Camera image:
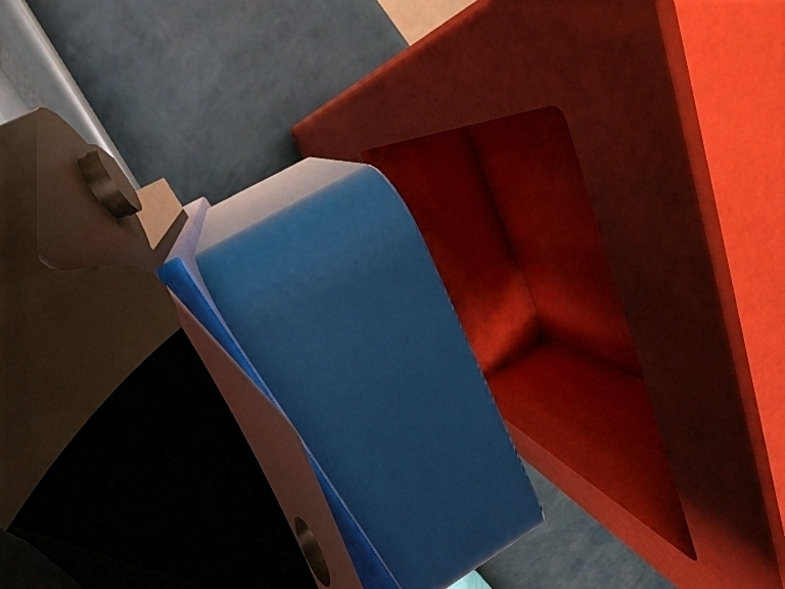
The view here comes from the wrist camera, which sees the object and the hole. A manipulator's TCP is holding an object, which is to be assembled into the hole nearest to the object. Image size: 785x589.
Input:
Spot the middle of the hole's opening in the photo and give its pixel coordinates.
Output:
(492, 313)

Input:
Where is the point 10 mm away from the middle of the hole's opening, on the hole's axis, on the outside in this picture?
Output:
(445, 343)

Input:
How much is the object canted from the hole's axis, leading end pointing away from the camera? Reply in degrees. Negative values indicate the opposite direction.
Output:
-4

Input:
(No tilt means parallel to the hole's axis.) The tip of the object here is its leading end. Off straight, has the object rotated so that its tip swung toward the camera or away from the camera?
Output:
Toward the camera

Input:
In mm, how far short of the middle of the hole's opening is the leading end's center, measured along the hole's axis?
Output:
11.9 mm

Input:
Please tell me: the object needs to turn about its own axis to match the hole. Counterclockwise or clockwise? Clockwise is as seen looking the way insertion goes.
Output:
Counterclockwise

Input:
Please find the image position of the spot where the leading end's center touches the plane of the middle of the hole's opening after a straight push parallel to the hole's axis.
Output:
(463, 282)

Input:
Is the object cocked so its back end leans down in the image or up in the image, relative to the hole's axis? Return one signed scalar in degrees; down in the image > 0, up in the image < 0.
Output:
-1

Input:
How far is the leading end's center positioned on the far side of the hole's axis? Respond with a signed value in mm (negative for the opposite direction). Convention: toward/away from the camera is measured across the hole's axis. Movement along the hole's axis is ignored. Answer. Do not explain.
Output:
4.0

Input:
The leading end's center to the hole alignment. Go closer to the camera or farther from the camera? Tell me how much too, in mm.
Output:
4.0 mm closer

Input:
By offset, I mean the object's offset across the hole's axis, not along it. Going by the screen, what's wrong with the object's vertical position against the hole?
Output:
It's high

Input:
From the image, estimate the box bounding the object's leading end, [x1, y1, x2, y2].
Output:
[304, 155, 559, 544]

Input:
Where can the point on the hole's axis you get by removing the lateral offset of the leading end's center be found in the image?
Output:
(436, 349)

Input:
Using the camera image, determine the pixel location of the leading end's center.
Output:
(409, 315)

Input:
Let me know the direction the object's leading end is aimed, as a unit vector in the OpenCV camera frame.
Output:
[0.86, -0.49, 0.14]
